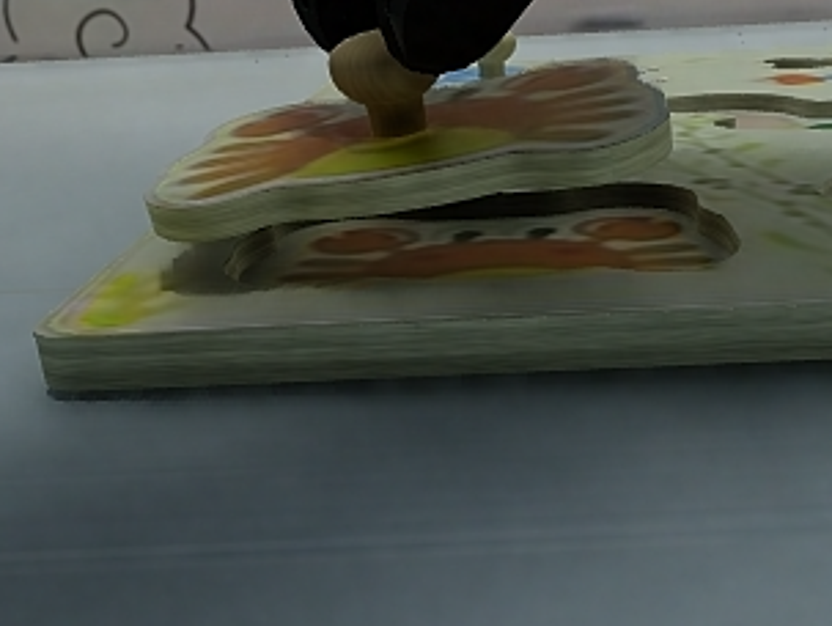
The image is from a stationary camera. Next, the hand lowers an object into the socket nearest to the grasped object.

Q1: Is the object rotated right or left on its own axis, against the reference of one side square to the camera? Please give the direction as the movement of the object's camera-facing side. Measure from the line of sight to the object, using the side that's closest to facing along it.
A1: left

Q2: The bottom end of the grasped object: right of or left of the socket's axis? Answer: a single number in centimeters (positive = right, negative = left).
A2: -0.8

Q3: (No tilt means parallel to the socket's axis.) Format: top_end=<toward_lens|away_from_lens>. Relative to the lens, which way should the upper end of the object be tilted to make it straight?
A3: top_end=away_from_lens

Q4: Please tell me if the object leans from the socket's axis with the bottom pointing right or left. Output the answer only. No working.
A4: right

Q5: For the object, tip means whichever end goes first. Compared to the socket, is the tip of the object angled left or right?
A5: Right.
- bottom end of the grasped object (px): [416, 154]
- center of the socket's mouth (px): [483, 226]
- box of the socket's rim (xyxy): [224, 183, 741, 285]
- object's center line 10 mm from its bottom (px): [399, 70]
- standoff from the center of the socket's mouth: 1.0 cm
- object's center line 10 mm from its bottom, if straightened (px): [409, 68]
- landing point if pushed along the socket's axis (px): [422, 233]
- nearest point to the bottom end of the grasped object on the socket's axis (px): [479, 148]
